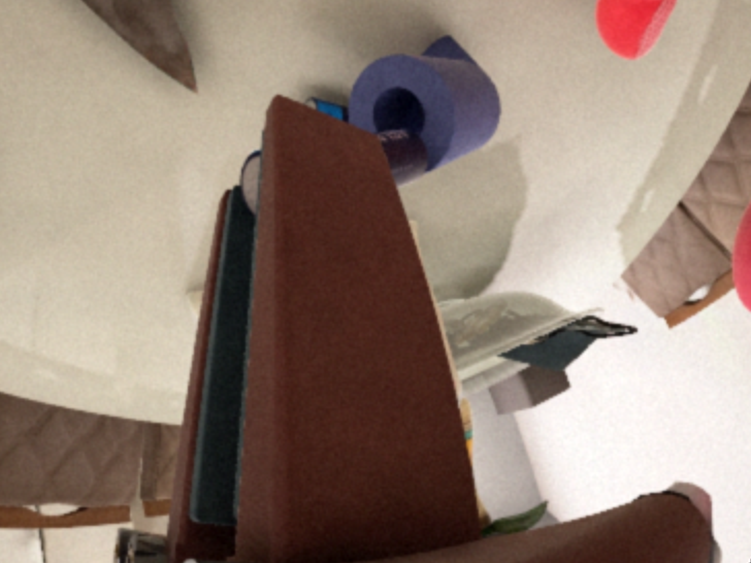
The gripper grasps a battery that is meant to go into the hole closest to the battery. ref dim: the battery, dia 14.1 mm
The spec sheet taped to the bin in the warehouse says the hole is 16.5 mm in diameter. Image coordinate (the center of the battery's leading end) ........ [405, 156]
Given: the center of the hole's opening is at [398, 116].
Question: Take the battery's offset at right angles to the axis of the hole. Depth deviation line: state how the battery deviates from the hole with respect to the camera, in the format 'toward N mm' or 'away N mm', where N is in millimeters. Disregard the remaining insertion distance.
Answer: toward 2.9 mm
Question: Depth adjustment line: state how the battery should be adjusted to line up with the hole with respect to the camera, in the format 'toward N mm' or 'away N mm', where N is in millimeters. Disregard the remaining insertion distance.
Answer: away 2.9 mm
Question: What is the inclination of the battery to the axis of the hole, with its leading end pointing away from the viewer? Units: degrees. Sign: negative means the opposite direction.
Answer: -1
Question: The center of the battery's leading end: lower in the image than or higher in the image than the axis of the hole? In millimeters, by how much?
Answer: Lower, 10.7 mm
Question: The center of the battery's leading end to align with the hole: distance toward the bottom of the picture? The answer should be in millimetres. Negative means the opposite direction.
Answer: -10.7
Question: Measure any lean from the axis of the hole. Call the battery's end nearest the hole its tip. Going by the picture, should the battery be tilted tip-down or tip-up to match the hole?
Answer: tip-up
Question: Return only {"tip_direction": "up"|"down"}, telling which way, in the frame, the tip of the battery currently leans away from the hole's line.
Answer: {"tip_direction": "down"}
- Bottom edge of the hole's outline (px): [406, 145]
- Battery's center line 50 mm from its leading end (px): [258, 190]
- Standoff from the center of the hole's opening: 7.3 mm
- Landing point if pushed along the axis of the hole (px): [417, 152]
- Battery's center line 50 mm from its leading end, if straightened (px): [266, 205]
